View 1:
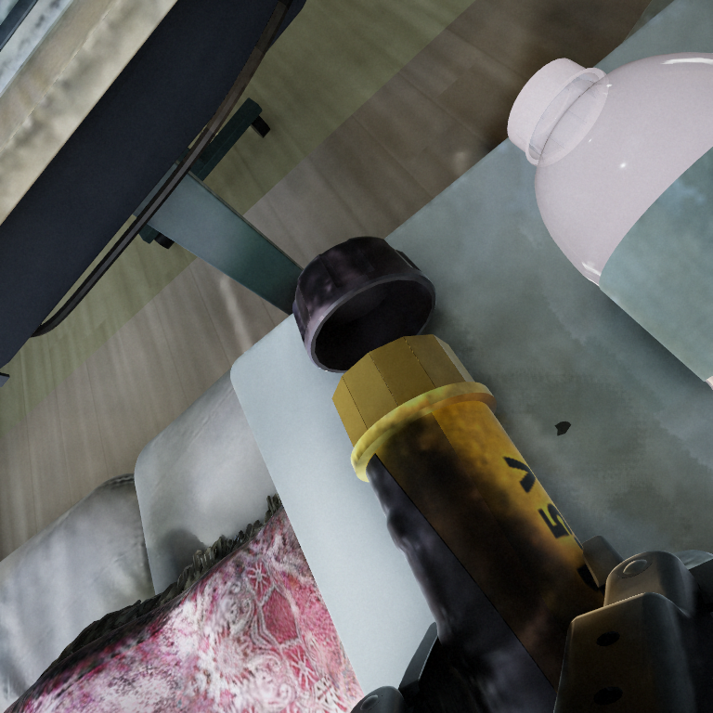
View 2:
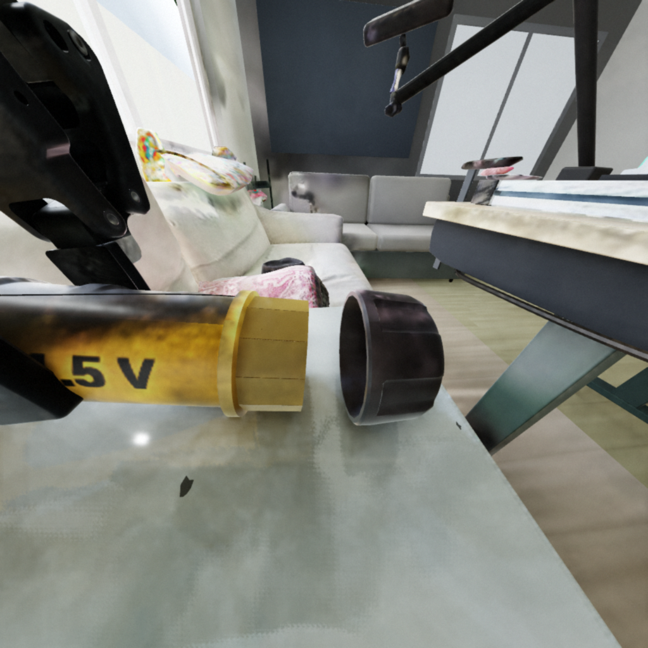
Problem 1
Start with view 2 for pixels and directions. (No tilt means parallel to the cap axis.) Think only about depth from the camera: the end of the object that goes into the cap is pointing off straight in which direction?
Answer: Away from the camera

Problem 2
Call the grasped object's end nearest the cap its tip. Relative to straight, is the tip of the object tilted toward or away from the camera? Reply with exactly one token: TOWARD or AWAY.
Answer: AWAY

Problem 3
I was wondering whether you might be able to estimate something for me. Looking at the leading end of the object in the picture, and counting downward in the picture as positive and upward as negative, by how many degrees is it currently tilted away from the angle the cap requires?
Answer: +2.8°

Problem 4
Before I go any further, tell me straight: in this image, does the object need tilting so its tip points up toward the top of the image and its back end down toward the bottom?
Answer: Yes

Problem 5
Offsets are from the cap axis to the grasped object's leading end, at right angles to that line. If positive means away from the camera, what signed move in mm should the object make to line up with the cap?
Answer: -6.8 mm
